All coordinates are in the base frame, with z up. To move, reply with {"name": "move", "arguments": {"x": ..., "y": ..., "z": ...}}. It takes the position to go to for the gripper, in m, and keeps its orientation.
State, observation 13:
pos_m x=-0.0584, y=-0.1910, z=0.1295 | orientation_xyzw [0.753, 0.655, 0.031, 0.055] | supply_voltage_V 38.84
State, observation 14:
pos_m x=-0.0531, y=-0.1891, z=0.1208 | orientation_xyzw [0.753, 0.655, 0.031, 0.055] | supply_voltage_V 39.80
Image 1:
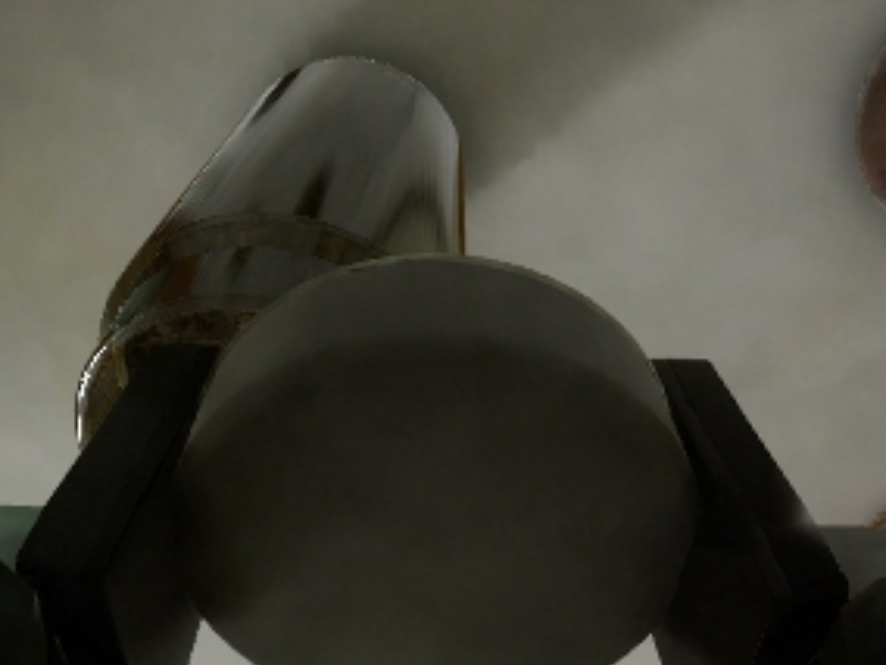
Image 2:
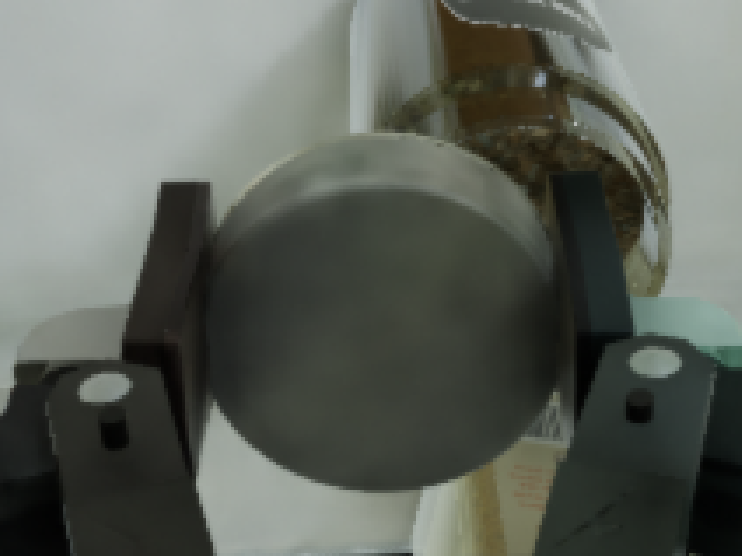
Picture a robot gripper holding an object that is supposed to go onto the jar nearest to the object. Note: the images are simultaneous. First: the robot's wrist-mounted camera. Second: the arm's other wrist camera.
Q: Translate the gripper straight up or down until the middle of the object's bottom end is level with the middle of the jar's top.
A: {"name": "move", "arguments": {"x": -0.0531, "y": -0.1891, "z": 0.1183}}
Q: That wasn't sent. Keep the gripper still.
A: {"name": "move", "arguments": {"x": -0.0531, "y": -0.1891, "z": 0.1208}}
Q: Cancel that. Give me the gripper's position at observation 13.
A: x=-0.0584, y=-0.1910, z=0.1295
